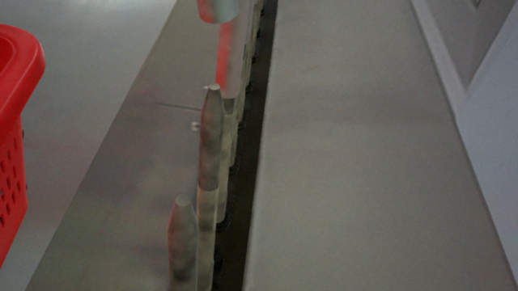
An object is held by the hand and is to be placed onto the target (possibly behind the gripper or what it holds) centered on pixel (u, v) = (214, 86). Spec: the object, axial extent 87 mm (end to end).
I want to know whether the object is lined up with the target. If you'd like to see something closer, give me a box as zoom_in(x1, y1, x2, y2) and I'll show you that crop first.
zoom_in(130, 0, 290, 160)
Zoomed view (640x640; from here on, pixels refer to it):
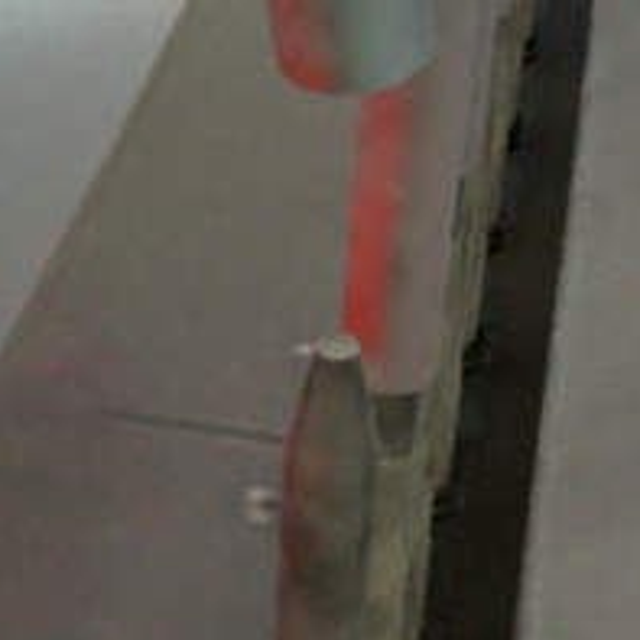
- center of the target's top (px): x=337, y=345
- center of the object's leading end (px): x=355, y=48
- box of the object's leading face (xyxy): [275, 4, 435, 95]
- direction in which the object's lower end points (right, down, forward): [0.07, 0.63, 0.77]

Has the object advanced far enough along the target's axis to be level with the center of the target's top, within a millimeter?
no
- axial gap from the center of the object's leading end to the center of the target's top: 28 mm
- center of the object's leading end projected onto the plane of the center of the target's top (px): x=336, y=345

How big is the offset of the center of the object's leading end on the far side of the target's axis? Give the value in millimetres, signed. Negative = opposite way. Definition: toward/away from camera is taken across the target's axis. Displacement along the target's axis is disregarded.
0

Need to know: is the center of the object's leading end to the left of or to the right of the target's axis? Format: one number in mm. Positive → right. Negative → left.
0

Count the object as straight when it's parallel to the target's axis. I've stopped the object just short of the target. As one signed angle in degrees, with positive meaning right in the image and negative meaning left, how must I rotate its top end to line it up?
11°

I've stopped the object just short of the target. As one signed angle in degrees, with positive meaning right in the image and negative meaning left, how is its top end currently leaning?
-11°

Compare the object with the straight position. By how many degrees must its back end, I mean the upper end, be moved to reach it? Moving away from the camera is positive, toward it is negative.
+6°

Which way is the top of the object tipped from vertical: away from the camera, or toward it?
toward
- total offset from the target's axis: 0 mm
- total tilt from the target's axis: 12 degrees
